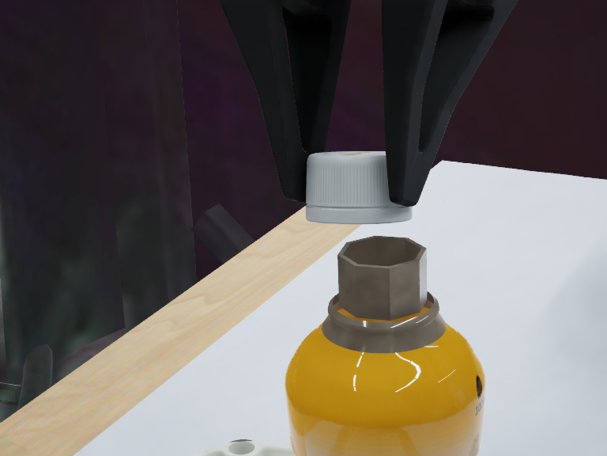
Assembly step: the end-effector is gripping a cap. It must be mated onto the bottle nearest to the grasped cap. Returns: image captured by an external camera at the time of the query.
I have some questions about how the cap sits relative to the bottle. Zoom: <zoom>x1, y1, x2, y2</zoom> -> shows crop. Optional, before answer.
<zoom>260, 100, 500, 340</zoom>
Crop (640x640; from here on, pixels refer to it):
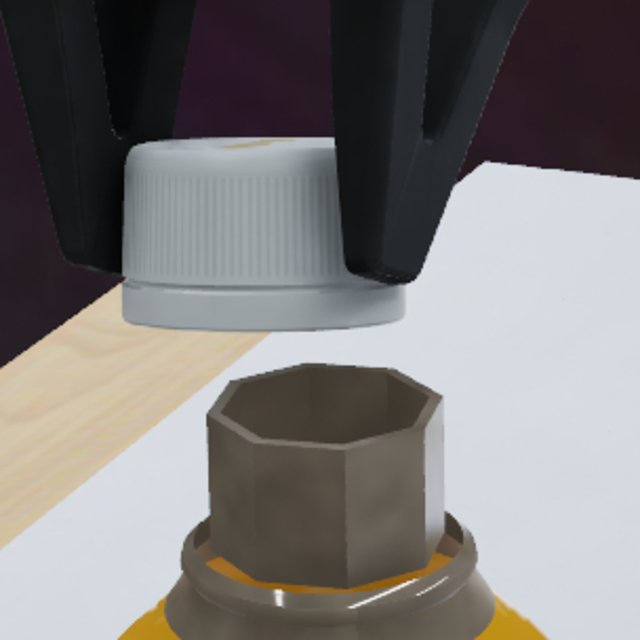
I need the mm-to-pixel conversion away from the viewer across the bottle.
3.4
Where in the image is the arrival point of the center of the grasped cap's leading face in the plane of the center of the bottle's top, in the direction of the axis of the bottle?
(265, 375)
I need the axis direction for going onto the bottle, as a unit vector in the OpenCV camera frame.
[0.04, 0.93, 0.35]
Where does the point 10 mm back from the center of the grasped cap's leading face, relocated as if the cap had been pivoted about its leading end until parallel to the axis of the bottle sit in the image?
(261, 232)
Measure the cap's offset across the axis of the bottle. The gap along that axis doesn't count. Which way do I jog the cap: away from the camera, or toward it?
toward
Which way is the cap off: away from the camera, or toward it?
away
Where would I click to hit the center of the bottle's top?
(325, 404)
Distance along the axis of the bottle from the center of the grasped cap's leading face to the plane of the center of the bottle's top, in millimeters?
6.6 mm
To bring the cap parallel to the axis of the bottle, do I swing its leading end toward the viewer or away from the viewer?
Away
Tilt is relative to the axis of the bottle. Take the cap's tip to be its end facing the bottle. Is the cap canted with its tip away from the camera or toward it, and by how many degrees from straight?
Tip toward the camera, 15°
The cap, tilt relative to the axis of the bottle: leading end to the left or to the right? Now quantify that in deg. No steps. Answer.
1° left
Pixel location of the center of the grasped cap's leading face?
(263, 319)
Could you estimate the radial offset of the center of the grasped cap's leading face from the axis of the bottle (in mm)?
11.3
